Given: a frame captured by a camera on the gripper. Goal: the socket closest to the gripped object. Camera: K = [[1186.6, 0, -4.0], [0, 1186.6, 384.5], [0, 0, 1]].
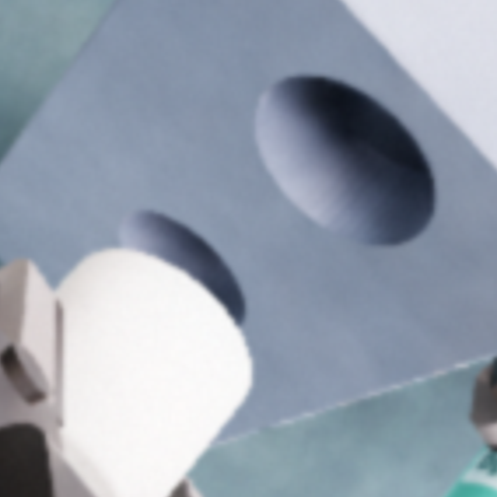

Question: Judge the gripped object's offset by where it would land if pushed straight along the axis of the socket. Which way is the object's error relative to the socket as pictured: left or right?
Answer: Left
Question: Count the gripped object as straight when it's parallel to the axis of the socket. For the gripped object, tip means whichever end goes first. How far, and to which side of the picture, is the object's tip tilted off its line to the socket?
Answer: 3° to the left
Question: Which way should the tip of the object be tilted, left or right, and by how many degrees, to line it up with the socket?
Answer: Right, 3 degrees
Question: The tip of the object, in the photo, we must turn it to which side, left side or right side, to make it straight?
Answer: right
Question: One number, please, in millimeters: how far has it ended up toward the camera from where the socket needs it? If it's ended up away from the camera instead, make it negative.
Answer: -4.0 mm
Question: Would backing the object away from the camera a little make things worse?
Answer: Yes
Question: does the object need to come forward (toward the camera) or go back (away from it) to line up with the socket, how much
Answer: forward, 4.0 mm
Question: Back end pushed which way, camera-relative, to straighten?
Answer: Away from the camera.
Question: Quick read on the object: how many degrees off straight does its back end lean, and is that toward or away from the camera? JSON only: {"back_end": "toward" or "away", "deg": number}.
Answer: {"back_end": "toward", "deg": 9}
